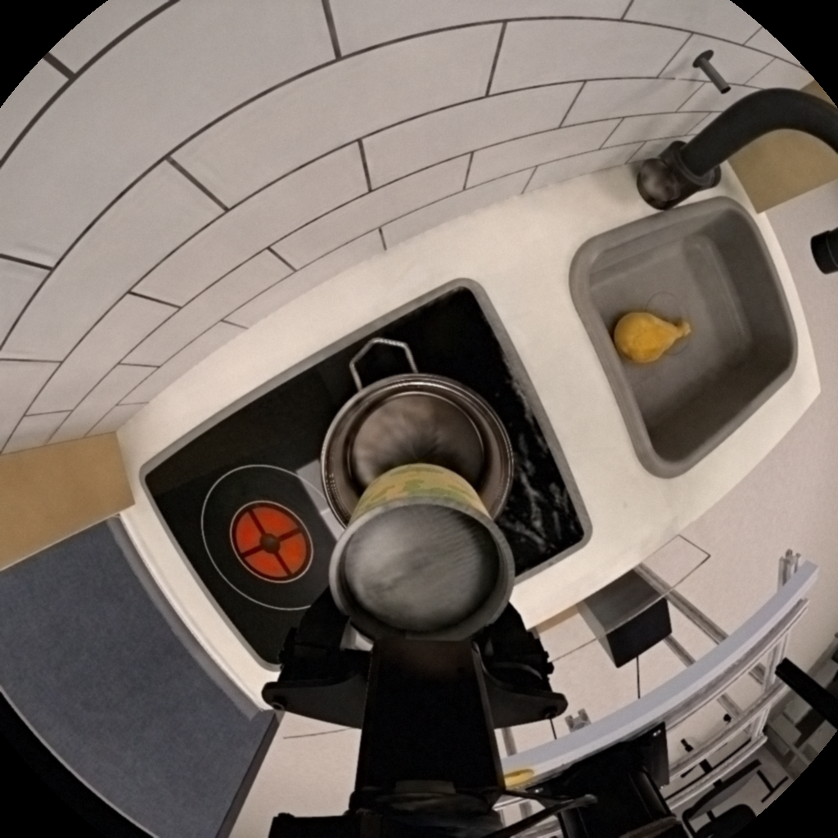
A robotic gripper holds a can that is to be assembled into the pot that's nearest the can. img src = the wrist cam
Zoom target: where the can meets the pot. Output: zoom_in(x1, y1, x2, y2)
zoom_in(240, 300, 670, 730)
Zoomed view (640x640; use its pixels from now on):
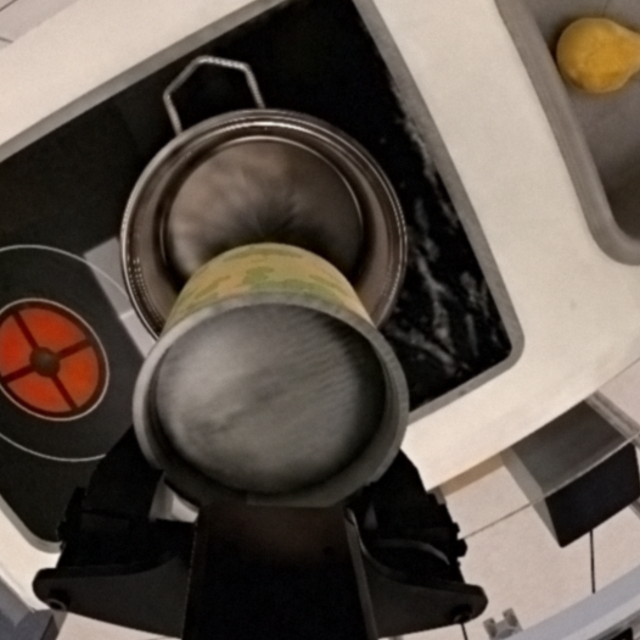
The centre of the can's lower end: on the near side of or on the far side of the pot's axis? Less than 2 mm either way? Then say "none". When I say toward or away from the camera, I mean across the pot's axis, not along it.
far side
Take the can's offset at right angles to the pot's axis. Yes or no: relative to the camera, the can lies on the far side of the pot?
Yes
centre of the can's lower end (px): (267, 338)
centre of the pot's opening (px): (263, 257)
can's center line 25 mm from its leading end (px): (269, 370)
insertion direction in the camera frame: [-0.01, -0.09, 1.00]
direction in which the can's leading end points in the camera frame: [-0.01, -0.09, 1.00]
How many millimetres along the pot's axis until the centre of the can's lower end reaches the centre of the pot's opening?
Hard to tell when looking along the axis: about 7 to 26 mm. A side view would settle it.
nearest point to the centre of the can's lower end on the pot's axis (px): (263, 265)
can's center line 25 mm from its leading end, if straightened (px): (268, 371)
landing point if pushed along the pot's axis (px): (267, 327)
